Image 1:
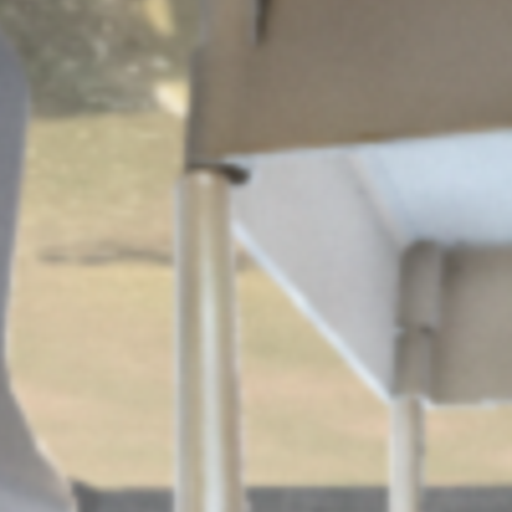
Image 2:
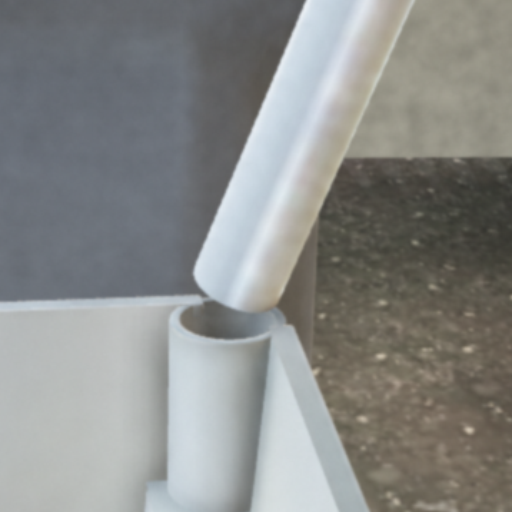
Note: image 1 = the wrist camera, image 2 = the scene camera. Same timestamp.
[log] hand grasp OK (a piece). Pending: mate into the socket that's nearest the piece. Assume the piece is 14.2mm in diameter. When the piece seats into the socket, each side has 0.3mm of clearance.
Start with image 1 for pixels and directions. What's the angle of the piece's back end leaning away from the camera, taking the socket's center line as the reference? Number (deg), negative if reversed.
-20
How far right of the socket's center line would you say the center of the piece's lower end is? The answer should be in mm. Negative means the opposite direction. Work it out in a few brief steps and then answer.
Leading end at (202, 188), socket at (220, 175)
Gap along the axis ≈ 3.8 mm
Pushed straight in, it lands at (203, 173)
Its miss has a component of 16.9 px left
Scale that way ≈ 4.09 px/mm
Offset = 16.9 / 4.09 = 4.1 mm
Final answer: -4.1
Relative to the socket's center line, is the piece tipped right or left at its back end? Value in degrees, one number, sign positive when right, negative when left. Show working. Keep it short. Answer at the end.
Leading end at (202, 188)
50 mm back along its center line: (207, 357)
If it were straight, that would be at (191, 388)
The difference has a component of 13.9 px right
At about 4.44 px/mm, that's 13.9 / 4.44 = 3.1 mm
Its back end leans asin(3.1 / 50) = 4° that way, so its leading end points left
Final answer: 4
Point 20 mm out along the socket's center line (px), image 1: (216, 252)
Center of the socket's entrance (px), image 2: (228, 318)
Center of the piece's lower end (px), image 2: (235, 286)
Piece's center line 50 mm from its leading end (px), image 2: (355, 11)
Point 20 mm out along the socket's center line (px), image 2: (231, 199)
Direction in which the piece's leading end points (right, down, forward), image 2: [-0.39, 0.80, 0.45]
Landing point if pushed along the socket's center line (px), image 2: (235, 308)
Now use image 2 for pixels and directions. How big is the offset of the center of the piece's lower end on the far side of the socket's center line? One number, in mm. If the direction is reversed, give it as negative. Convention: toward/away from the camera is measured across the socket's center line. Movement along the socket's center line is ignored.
4.0
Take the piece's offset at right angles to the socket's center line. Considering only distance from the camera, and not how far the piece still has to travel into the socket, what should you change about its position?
Move it closer to the camera
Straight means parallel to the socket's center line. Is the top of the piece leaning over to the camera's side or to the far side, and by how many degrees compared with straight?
To the camera's side, 8 degrees.
